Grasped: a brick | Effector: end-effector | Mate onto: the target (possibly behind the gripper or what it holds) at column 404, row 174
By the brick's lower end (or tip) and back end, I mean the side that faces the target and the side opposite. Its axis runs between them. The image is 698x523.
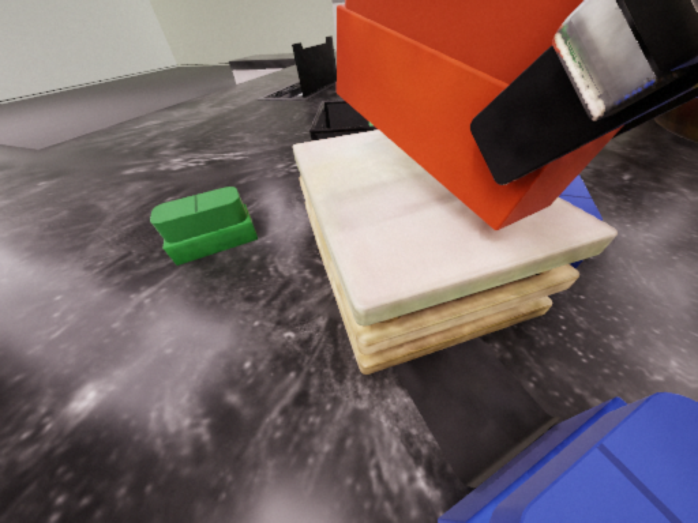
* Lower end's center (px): (420, 137)
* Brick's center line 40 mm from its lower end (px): (450, 30)
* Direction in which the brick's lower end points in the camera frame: [-0.04, 0.58, 0.81]
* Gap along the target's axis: 21.7 mm
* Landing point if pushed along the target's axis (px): (414, 178)
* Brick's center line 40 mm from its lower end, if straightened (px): (434, 27)

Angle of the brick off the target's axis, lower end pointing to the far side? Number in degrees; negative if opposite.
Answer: 8

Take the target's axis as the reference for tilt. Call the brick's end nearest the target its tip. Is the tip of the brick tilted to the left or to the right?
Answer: The tip is tilted to the left.

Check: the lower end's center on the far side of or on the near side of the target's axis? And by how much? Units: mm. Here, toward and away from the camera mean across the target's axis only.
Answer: Near side, 5.2 mm

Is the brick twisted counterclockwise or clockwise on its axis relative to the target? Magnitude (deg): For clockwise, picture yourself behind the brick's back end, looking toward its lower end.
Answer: Counterclockwise, 11 degrees
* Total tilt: 11 degrees
